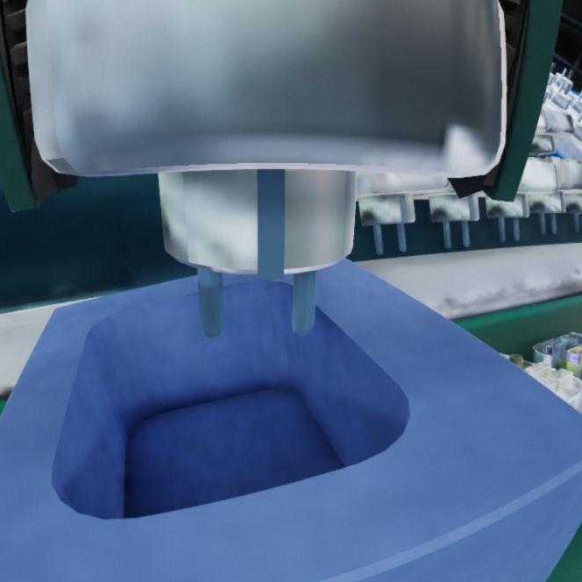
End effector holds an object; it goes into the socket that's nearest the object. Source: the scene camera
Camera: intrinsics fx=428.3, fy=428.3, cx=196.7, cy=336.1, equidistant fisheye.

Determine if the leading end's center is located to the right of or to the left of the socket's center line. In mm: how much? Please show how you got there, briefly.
Leading end at (257, 335), socket at (206, 354)
Gap along the axis ≈ 1.7 mm
Pushed straight in, it lands at (258, 342)
Its miss has a component of 53.4 px to the right
Scale that way ≈ 4.77 px/mm
Offset = 53.4 / 4.77 = 11.2 mm
So: Right, 11.2 mm

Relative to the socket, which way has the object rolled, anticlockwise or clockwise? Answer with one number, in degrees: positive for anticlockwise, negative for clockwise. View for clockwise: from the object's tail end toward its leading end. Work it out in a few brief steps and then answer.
Across its leading end, its midline runs from (203, 336) to (310, 333)
Matched to the socket, that would run from (204, 340) to (308, 330)
So it's rolled about 9° clockwise
So: -9

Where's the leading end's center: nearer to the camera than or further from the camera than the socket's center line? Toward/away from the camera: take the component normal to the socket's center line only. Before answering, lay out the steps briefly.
Leading end at (257, 335), socket at (206, 354)
Gap along the axis ≈ 1.7 mm
Pushed straight in, it lands at (258, 342)
Its miss has a component of 3.2 px further from the camera
Scale that way ≈ 2.17 px/mm
Offset = 3.2 / 2.17 = 1.5 mm
So: Further

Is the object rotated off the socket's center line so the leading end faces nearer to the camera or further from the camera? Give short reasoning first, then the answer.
If it were straight, the object would be seen about 64° from end-on
It's seen about 63° from end-on
Its tail end leans 64 - 63 = 1° nearer to the camera, so its leading end points further from the camera
So: Further

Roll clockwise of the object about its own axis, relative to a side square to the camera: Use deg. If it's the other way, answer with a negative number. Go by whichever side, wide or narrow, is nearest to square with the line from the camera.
-6

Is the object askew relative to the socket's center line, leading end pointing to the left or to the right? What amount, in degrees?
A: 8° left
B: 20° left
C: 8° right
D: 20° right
A

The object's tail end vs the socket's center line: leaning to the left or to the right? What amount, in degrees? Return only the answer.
Right, 8°

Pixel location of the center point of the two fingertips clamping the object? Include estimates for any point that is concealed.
(268, 153)

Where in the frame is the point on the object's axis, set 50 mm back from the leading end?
(254, 83)

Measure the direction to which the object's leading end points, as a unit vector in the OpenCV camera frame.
[0.05, 0.89, 0.45]

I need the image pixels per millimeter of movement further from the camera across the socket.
2.2

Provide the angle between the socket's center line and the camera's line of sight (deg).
63°

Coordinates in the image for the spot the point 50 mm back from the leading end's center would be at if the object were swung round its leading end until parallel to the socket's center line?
(215, 87)
